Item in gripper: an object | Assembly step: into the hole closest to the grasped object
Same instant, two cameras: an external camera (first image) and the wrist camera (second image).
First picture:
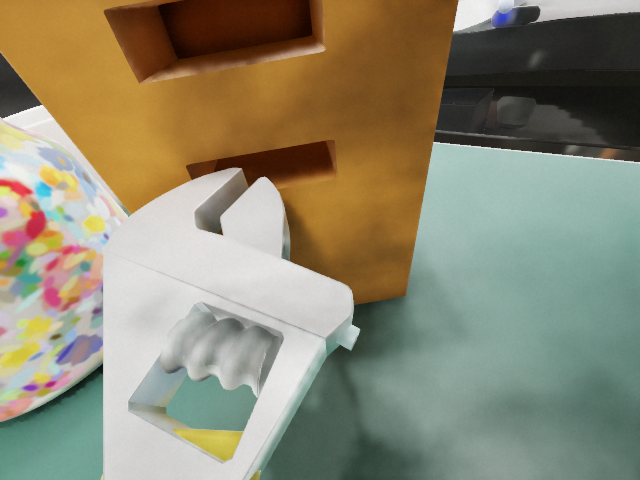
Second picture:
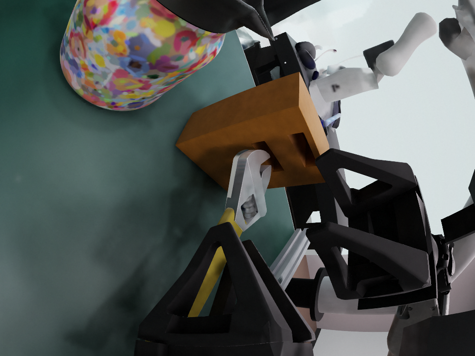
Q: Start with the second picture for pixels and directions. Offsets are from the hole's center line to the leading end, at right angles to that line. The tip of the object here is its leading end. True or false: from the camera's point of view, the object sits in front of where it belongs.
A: True
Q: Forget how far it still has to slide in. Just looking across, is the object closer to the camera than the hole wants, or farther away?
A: closer
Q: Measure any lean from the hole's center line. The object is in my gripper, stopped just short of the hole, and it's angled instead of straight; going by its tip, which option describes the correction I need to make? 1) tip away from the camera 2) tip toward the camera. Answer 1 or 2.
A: 2
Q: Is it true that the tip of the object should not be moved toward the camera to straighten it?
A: No
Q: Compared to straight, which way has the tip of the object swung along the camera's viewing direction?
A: Away from the camera
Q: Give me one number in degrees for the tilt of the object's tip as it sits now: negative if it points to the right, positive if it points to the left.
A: -13°
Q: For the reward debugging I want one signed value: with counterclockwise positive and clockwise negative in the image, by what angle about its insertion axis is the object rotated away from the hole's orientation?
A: -4°
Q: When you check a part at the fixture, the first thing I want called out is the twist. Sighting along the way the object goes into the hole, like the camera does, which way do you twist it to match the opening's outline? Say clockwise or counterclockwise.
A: counterclockwise
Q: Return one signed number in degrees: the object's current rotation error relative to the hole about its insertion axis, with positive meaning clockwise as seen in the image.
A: 4
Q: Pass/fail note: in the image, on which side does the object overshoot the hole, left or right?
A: Left
